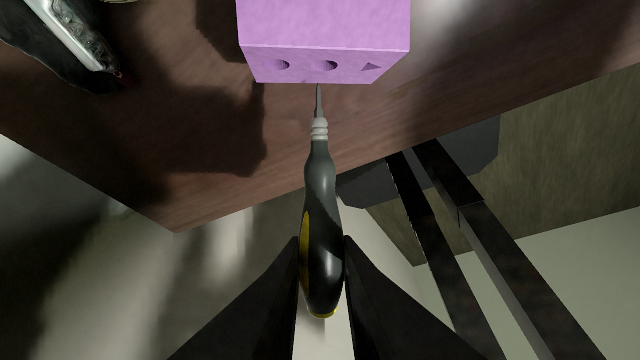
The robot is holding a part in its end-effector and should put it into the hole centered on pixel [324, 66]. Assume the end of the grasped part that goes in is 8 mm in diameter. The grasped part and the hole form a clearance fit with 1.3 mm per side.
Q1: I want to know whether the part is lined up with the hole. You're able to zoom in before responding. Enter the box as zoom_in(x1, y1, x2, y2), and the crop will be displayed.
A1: zoom_in(260, 50, 370, 160)
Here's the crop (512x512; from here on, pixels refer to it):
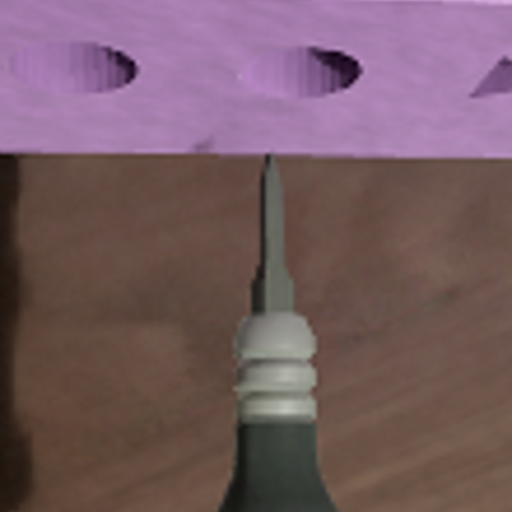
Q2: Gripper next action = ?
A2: Shift the part 2.9 mm right and 7.0 mm towards the camera. Then guide it straight in.
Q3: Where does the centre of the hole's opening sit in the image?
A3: (299, 74)
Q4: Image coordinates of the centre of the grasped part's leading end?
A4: (270, 153)
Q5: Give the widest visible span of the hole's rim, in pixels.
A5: 124 px
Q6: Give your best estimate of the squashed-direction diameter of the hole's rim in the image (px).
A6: 50 px
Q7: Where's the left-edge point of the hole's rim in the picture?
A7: (237, 77)
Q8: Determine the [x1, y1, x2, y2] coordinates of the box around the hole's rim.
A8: [238, 48, 361, 98]
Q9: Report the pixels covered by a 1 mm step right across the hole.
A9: 11.7
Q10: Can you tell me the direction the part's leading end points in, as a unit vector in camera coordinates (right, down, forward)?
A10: [-0.02, -0.99, -0.13]
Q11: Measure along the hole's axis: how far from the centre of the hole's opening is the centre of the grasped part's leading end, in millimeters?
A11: 4.1 mm
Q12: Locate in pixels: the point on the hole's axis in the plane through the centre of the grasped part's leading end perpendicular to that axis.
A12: (301, 125)
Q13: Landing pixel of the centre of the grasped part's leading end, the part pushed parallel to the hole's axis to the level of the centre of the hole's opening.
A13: (268, 106)
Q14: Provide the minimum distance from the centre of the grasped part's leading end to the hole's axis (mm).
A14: 7.6 mm
